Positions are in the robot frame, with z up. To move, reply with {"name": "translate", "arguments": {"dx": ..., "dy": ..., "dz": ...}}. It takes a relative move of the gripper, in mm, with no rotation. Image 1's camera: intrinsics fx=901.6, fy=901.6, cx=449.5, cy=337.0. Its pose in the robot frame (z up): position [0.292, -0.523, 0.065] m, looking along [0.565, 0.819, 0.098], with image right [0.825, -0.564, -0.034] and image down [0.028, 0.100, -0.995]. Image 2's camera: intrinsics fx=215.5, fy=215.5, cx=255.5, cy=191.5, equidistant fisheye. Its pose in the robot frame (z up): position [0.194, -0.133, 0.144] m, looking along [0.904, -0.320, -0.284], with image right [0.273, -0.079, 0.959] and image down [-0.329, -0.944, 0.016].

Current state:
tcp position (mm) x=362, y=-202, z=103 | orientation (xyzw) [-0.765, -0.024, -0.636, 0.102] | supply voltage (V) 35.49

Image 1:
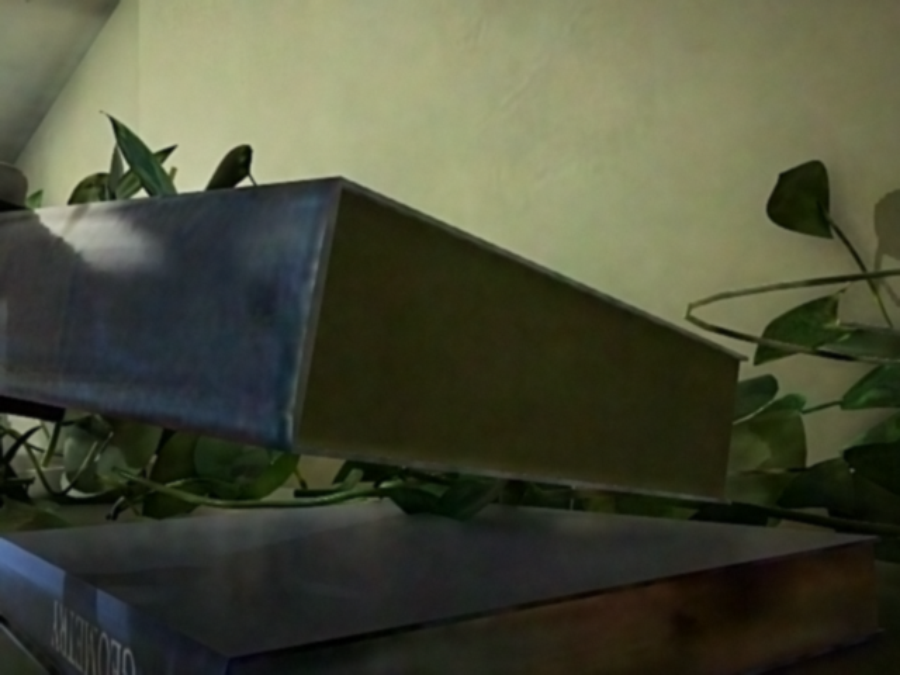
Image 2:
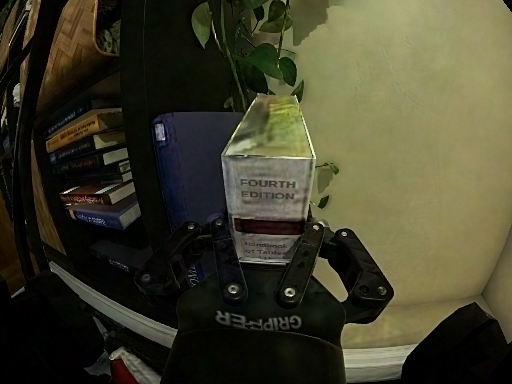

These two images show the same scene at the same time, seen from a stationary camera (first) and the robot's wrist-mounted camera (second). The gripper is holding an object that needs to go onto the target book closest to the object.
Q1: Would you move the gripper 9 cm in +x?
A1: {"name": "translate", "arguments": {"dx": 90, "dy": 0, "dz": 0}}
